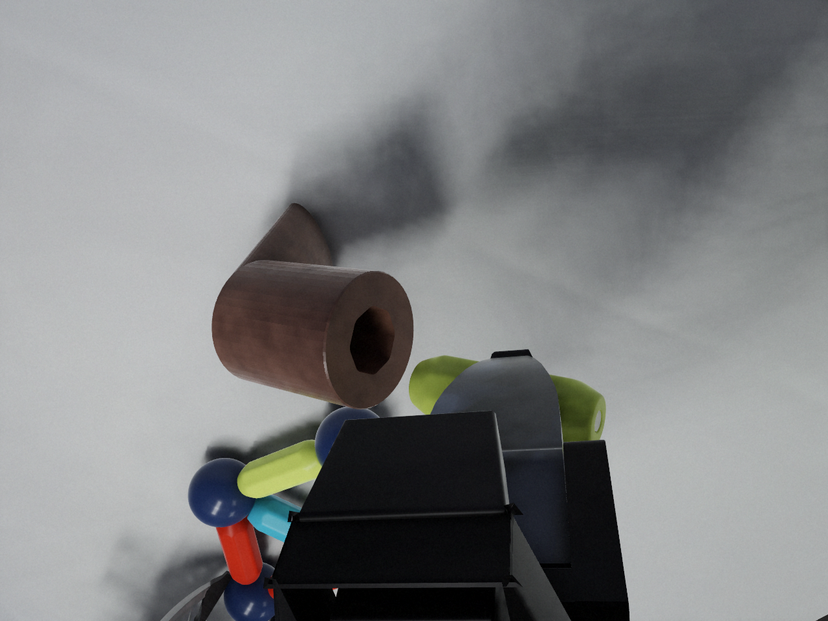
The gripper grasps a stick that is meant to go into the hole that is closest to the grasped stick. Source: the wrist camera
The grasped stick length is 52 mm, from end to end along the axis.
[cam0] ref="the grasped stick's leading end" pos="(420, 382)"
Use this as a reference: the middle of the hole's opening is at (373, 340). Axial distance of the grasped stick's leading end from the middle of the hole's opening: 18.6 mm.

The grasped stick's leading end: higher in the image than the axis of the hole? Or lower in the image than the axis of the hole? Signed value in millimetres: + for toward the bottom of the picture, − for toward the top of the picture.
9.6
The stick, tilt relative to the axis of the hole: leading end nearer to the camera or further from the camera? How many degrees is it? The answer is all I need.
Nearer, 4°
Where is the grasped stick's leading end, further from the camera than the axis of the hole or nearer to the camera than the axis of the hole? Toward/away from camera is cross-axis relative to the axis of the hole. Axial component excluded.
Further
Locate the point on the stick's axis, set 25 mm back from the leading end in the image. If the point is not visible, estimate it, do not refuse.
(498, 399)
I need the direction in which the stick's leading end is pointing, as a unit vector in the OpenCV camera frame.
[-0.84, -0.12, 0.53]
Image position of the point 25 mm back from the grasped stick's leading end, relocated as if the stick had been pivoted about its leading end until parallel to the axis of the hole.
(496, 399)
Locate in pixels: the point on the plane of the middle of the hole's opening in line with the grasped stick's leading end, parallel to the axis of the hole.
(370, 372)
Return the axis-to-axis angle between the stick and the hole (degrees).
4°
